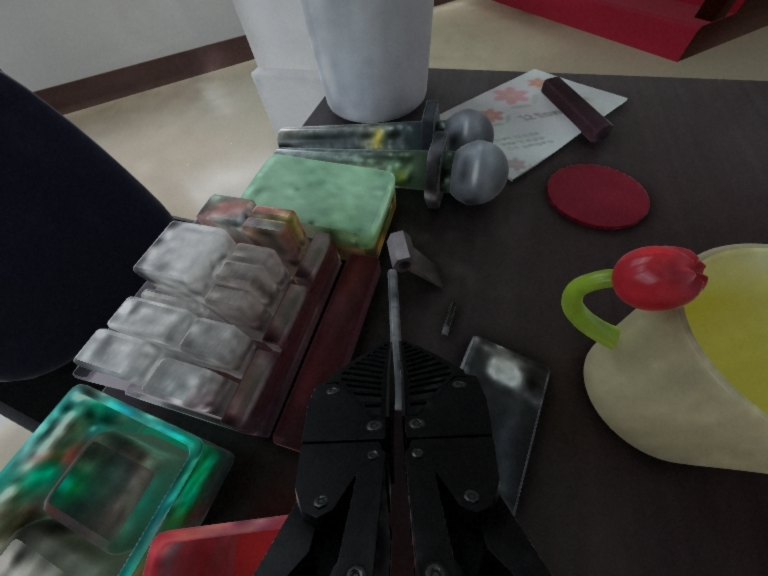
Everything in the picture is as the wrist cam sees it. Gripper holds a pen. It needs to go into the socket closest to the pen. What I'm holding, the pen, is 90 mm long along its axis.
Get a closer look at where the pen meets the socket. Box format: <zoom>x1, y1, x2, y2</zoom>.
<zoom>340, 230, 440, 330</zoom>
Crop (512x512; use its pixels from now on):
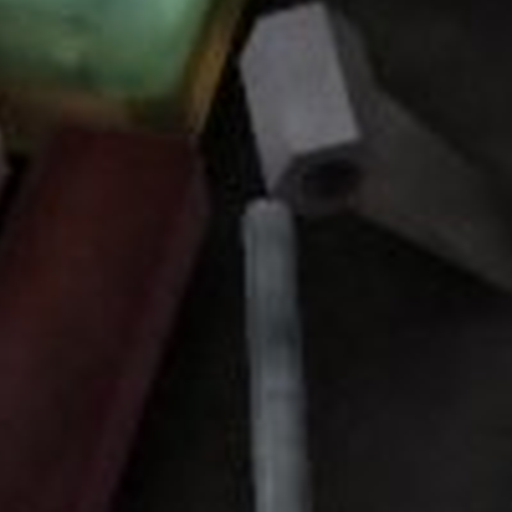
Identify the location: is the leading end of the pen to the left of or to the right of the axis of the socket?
left
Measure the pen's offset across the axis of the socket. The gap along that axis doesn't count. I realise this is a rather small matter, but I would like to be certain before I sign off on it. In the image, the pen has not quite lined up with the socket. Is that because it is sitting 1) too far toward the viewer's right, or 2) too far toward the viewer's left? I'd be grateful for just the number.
2
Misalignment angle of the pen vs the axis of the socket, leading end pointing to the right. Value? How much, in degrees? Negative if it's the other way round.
7
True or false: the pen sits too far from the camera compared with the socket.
False
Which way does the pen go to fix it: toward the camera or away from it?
Away from the camera, 3.4 mm.
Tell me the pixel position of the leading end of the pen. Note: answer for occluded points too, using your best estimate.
(267, 210)
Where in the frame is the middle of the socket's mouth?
(332, 180)
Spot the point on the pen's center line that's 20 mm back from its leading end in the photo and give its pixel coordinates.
(274, 335)
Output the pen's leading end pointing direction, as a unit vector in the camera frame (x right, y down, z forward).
[-0.03, -0.84, 0.55]
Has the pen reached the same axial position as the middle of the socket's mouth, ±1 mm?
no
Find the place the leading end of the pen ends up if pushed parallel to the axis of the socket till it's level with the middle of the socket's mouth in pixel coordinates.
(261, 182)
